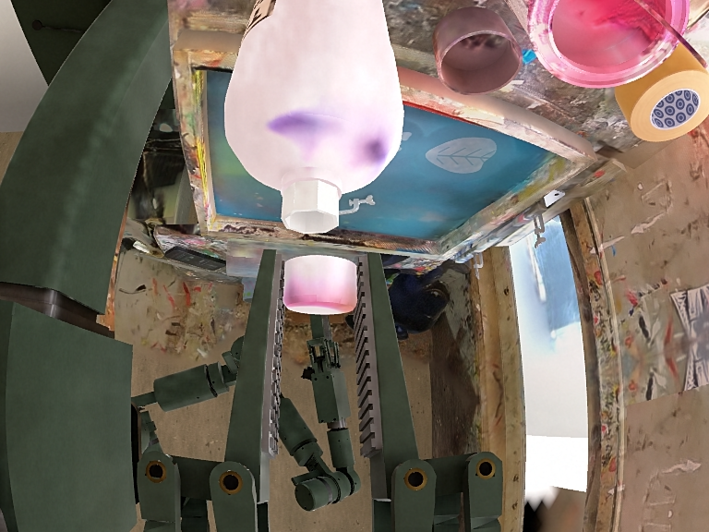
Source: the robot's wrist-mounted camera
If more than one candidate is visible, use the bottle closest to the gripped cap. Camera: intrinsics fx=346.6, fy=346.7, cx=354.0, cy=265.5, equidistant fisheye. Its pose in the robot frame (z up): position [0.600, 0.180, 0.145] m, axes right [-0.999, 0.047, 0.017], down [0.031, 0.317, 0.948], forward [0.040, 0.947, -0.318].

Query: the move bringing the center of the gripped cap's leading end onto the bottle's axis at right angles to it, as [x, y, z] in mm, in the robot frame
[3.7, -5.1, 0.0]
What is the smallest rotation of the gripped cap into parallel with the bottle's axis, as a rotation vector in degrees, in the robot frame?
[0, -1, 0]
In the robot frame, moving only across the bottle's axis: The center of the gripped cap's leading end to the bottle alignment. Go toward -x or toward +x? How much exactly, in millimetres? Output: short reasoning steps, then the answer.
Move to the right ≈ -4.4 mm, along [-0.99, 0.16, 0.00]
Move away from the viewer ≈ -4.4 mm, along [0.16, 0.99, 0.00]
x: -4.4 × -0.99 + -4.4 × 0.16 = 3.7 mm
Answer: 3.7 mm +x
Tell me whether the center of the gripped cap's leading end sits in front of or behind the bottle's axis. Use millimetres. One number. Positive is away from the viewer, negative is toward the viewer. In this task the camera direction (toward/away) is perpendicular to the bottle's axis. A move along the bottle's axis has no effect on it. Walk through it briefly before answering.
Leading end at (320, 267), bottle at (310, 222)
Gap along the axis ≈ 16.7 mm
Pushed straight on, it lands at (321, 227)
Its miss has a component of 4.9 px away from the viewer
Scale that way ≈ 1.1 px/mm
Offset = 4.9 / 1.1 = 4.5 mm
Answer: 4.5
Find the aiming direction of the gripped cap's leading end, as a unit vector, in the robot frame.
[-0.01, 0.00, -1.00]
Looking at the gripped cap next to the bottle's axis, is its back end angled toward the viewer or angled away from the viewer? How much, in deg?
0 deg
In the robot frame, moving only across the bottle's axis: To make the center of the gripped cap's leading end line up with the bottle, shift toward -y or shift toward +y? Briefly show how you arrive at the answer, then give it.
Move to the right ≈ -4.4 mm, along [-0.99, 0.16, 0.00]
Move away from the viewer ≈ -4.4 mm, along [0.16, 0.99, 0.00]
y: -4.4 × 0.16 + -4.4 × 0.99 = -5.1 mm
Answer: -y
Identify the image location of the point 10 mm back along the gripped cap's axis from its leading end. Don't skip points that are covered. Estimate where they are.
(320, 293)
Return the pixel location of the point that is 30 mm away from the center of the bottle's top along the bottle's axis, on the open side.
(308, 299)
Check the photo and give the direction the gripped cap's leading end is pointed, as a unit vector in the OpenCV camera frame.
[-0.01, -0.95, 0.32]
